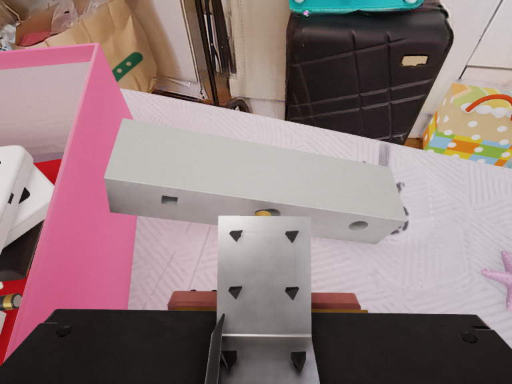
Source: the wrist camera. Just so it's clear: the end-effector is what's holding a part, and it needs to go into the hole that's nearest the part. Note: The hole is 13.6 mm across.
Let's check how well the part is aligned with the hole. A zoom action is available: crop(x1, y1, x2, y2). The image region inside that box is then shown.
crop(220, 130, 320, 230)
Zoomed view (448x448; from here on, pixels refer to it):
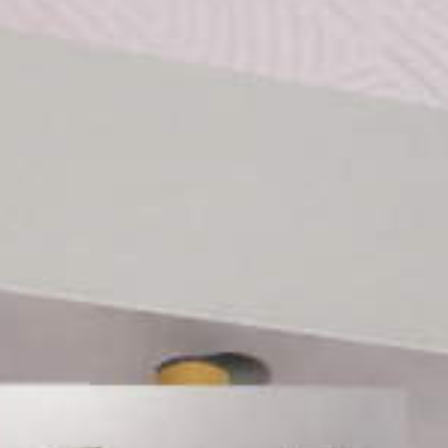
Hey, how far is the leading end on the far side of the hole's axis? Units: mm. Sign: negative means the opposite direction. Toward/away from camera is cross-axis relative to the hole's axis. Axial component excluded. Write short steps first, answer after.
Leading end at [191, 371], hole at [225, 376]
Gap along the axis ≈ 4.8 mm
Pushed straight in, it lands at [190, 343]
Its miss has a component of 34.9 px to the near side
Scale that way ≈ 3.57 px/mm
Offset = 34.9 / 3.57 = 9.8 mm
Answer: -9.8
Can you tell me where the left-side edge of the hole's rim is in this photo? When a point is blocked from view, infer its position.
[179, 378]
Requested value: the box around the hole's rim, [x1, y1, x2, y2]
[179, 352, 271, 399]
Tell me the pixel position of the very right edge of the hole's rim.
[271, 375]
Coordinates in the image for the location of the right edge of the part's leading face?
[228, 371]
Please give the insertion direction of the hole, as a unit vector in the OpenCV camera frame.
[-0.01, -0.82, 0.57]
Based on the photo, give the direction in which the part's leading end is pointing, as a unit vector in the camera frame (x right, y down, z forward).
[0.00, -0.85, 0.53]
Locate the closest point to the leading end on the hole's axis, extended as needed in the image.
[226, 405]
